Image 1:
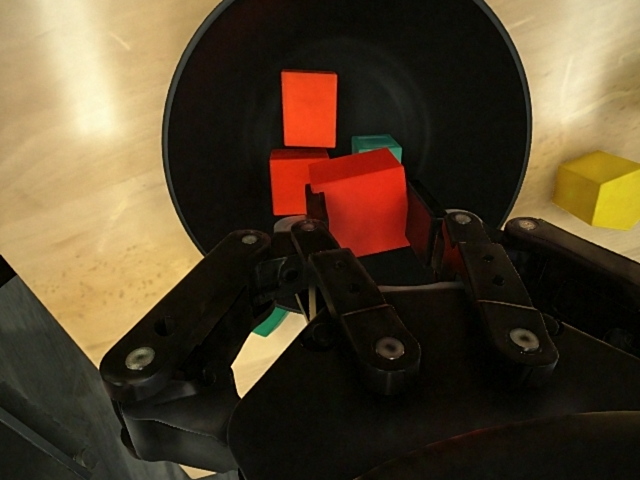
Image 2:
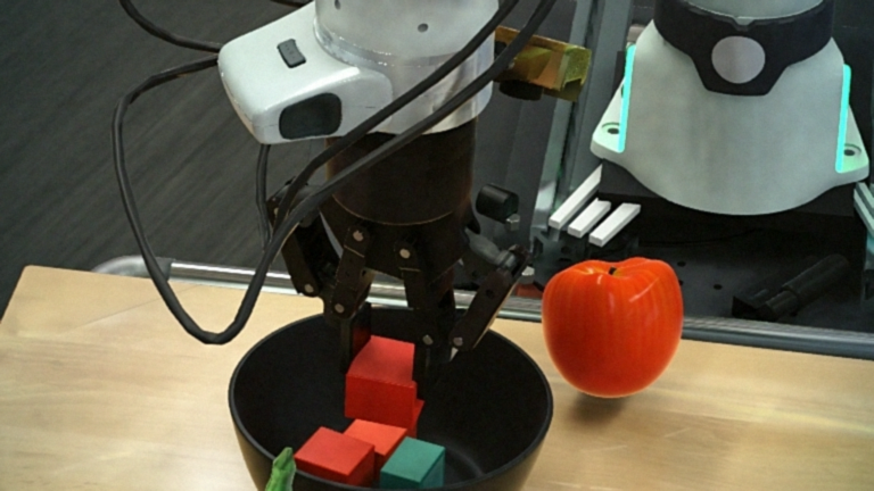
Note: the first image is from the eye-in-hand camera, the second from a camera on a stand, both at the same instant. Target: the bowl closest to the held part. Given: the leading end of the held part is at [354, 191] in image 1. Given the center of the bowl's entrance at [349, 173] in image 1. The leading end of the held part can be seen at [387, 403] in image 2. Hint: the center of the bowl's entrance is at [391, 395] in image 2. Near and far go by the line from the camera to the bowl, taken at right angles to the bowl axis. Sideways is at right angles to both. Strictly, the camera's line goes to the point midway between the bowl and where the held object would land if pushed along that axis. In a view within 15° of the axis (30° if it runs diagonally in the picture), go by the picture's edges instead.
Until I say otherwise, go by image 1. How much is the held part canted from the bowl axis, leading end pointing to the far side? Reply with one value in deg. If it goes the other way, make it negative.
-3
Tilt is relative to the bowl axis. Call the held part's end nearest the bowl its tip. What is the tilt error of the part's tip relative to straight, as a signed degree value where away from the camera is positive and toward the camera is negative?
-3°
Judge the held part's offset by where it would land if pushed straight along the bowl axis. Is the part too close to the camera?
No.
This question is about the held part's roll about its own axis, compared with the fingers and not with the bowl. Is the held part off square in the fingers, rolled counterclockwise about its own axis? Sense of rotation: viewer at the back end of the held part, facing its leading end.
Yes
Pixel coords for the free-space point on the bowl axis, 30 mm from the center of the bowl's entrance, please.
[359, 195]
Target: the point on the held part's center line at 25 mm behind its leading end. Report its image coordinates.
[363, 214]
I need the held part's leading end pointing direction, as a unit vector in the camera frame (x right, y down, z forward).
[-0.07, -0.49, 0.87]
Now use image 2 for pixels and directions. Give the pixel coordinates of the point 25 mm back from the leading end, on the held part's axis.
[389, 364]
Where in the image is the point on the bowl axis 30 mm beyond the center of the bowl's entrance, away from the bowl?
[393, 348]
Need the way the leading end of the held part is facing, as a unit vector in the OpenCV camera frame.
[-0.05, 0.81, 0.58]
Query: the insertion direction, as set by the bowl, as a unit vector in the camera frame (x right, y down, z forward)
[-0.05, 0.84, 0.54]
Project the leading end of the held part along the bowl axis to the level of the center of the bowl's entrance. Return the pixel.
[387, 405]
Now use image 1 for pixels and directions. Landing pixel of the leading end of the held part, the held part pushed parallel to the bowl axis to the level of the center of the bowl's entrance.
[353, 190]
